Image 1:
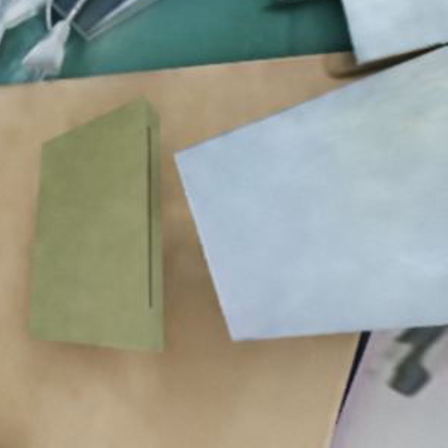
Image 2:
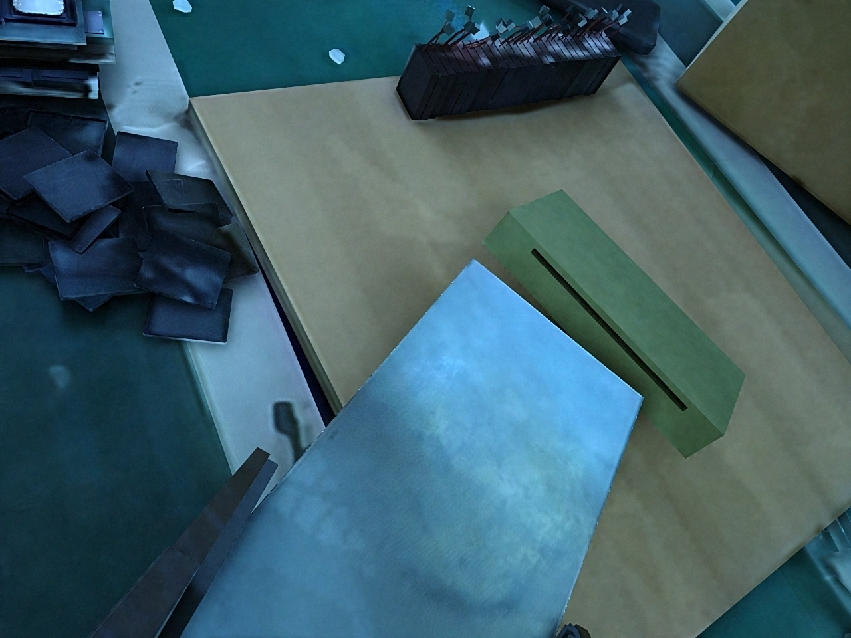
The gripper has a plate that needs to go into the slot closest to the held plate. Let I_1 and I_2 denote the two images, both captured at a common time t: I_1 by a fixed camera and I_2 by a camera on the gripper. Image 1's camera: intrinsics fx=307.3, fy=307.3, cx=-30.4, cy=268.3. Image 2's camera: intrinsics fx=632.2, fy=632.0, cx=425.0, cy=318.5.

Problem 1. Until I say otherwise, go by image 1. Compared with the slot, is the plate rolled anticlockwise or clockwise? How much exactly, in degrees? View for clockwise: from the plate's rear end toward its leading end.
Anticlockwise, 1 degree
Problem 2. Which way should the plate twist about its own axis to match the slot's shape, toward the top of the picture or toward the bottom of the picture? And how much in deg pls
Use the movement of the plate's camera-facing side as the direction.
Up, 1 degree
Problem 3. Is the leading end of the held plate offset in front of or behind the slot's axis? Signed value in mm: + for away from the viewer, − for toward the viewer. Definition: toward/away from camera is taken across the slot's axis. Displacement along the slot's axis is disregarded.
2.3
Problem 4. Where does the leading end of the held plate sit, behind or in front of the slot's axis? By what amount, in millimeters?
Behind, 2.3 mm
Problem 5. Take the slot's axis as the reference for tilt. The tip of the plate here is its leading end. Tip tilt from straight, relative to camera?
14° toward the camera.
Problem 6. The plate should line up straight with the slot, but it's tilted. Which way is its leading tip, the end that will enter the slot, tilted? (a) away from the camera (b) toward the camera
b
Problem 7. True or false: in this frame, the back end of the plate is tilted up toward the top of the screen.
True
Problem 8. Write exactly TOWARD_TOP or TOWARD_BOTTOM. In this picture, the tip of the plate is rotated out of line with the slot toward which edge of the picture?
TOWARD_BOTTOM
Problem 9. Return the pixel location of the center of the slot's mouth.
(149, 212)
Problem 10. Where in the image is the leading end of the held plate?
(199, 237)
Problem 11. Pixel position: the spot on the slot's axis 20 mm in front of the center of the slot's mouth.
(208, 200)
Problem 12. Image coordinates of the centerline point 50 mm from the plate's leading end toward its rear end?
(404, 187)
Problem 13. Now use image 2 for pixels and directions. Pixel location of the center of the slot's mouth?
(606, 327)
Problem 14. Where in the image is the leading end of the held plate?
(557, 328)
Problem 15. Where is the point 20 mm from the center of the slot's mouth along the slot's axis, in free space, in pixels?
(588, 346)
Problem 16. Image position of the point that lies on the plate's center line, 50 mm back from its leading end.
(503, 419)
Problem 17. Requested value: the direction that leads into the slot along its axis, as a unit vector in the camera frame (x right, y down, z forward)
[0.53, -0.31, 0.79]
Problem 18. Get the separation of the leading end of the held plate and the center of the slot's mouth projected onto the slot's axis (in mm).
15.3 mm
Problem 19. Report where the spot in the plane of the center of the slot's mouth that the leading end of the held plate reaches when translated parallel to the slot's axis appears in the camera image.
(572, 315)
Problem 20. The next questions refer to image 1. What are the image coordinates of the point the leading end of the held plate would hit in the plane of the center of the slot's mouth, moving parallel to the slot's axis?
(156, 243)
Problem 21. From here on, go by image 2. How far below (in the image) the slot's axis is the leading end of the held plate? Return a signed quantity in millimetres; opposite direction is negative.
-2.1
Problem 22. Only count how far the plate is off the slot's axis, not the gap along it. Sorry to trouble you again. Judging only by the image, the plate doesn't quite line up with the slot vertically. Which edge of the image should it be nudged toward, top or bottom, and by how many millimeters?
Bottom, 2.1 mm
